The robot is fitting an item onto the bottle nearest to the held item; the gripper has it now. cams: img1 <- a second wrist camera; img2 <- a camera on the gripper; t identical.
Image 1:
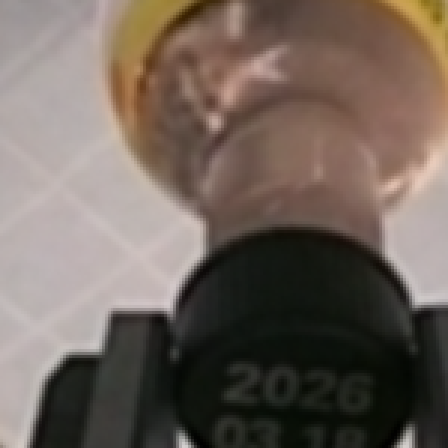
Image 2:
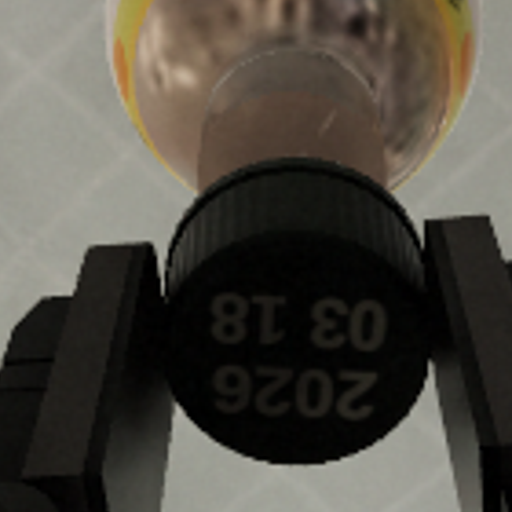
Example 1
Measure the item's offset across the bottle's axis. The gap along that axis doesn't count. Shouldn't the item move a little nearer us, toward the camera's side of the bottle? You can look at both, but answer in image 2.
Yes
